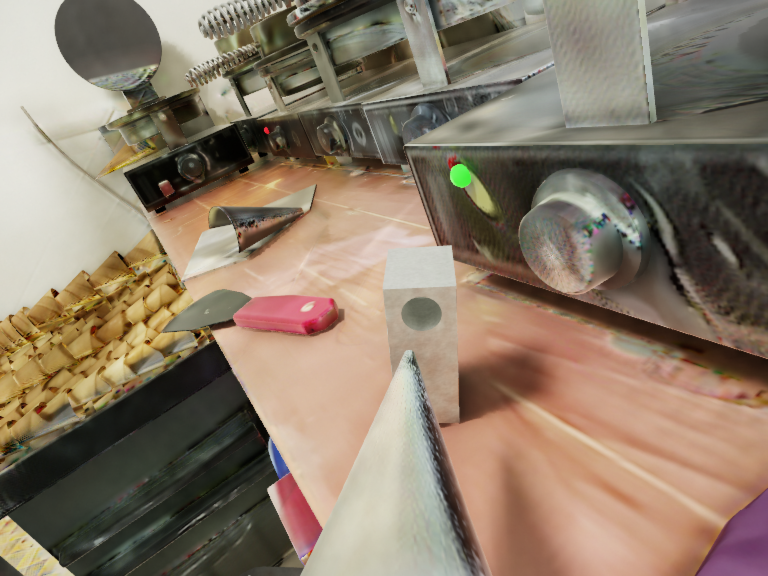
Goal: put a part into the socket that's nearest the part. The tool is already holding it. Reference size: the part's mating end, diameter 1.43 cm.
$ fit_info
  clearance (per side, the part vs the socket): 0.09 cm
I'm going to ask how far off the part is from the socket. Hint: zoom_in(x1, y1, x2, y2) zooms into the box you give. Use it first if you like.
zoom_in(330, 270, 520, 460)
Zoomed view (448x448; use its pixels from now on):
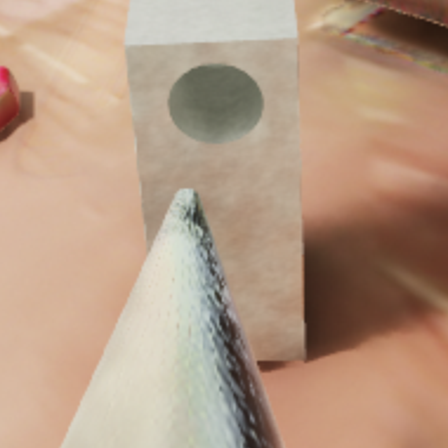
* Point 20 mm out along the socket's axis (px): (215, 174)
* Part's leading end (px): (187, 191)
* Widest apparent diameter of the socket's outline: 95 px
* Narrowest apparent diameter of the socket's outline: 80 px
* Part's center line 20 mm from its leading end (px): (183, 274)
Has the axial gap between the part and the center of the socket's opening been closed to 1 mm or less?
No
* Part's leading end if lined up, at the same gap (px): (215, 170)
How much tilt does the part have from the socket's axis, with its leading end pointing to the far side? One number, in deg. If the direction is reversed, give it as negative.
1
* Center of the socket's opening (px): (215, 104)
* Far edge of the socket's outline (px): (214, 143)
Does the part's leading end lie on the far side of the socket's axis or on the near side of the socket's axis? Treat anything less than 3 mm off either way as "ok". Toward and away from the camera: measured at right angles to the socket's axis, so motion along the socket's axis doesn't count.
Far side
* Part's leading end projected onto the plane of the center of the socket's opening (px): (190, 124)
